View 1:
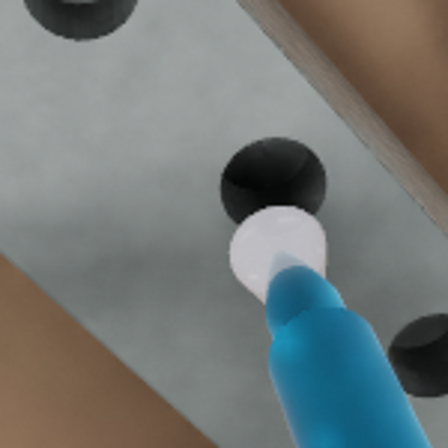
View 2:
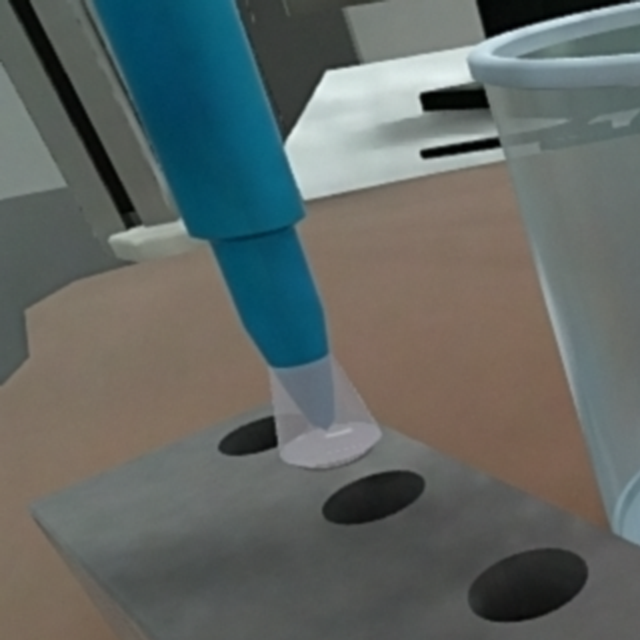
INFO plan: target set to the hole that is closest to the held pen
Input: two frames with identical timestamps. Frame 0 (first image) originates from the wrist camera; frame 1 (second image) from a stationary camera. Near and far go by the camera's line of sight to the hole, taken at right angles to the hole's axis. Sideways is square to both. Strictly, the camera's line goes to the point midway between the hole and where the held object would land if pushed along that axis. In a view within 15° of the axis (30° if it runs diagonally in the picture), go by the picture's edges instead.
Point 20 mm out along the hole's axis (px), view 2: (326, 387)
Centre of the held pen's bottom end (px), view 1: (275, 245)
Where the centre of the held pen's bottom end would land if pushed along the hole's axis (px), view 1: (266, 214)

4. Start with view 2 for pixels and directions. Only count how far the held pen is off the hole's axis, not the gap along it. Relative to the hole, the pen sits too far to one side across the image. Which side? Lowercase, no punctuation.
left
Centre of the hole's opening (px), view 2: (374, 496)
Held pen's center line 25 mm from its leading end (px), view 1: (308, 321)
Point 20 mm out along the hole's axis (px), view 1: (292, 245)
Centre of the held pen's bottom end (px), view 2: (336, 454)
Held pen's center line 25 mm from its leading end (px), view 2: (276, 296)

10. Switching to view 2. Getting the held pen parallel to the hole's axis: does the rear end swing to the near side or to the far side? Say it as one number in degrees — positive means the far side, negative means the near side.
-1.3
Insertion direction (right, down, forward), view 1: [-0.17, -0.49, 0.85]
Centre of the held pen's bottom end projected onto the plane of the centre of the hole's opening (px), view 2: (362, 512)
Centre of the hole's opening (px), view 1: (273, 187)

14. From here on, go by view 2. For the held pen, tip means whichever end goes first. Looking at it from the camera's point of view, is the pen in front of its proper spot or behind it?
front
